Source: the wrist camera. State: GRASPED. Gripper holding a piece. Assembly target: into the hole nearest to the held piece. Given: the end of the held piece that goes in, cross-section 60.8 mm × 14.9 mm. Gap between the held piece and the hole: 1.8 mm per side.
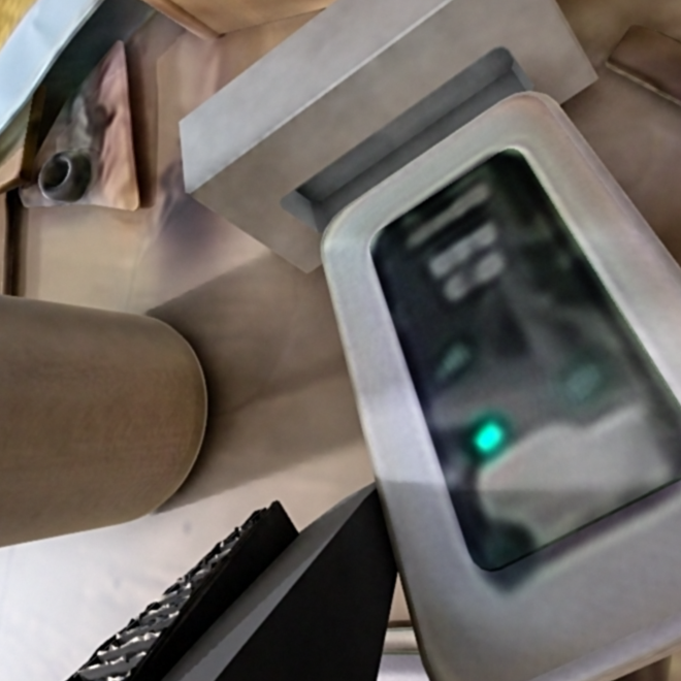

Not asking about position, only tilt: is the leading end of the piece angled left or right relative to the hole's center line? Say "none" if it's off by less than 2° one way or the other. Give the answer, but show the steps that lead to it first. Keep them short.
Leading end at (433, 168)
50 mm back along its center line: (517, 352)
If it were straight, that would be at (518, 354)
The difference has a component of 0.1 px right
At about 5.68 px/mm, that's 0.1 / 5.68 = 0.0 mm
Its tail end leans asin(0.0 / 50) = 0° that way
Answer: none
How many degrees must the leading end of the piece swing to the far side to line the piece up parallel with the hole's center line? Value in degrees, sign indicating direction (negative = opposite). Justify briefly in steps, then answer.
Leading end at (433, 168)
50 mm back along its center line: (517, 352)
If it were straight, that would be at (518, 354)
The difference has a component of 1.8 px to the near side
At about 2.74 px/mm, that's 1.8 / 2.74 = 0.7 mm
Its tail end leans asin(0.7 / 50) = 1° that way, so its leading end points to the far side
Answer: -1
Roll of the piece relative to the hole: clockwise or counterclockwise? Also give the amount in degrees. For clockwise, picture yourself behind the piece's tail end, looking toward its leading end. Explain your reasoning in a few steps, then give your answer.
Across its leading end, its midline runs from (345, 229) to (527, 103)
Matched to the hole, that would run from (345, 228) to (528, 104)
So it's rolled about 0°
Answer: 0°
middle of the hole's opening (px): (405, 147)
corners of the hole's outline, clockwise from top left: (275, 202), (504, 40), (538, 91), (322, 237)
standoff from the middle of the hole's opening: 10.0 mm
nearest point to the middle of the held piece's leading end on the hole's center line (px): (417, 175)
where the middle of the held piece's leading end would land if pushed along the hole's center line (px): (420, 140)
